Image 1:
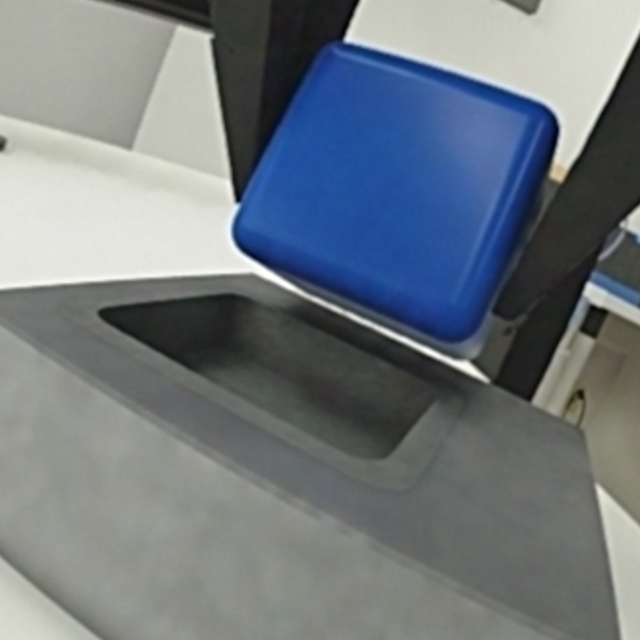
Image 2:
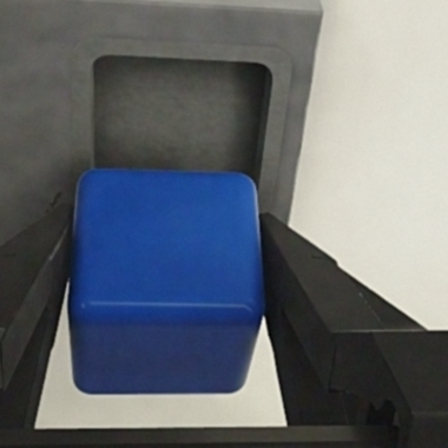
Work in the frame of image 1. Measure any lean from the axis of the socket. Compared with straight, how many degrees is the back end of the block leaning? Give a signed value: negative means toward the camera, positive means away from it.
+14°
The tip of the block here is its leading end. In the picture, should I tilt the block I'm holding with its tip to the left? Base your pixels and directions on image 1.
No
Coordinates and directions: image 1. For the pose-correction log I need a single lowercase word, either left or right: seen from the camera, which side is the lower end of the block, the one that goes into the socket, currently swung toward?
left
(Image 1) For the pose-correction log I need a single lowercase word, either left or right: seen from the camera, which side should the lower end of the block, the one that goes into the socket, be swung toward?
right
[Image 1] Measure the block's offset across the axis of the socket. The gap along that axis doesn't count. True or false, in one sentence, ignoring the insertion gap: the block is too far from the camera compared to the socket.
True, it is too far from the camera.
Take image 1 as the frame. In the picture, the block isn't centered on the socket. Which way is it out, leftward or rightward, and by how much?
Rightward, 8.2 mm
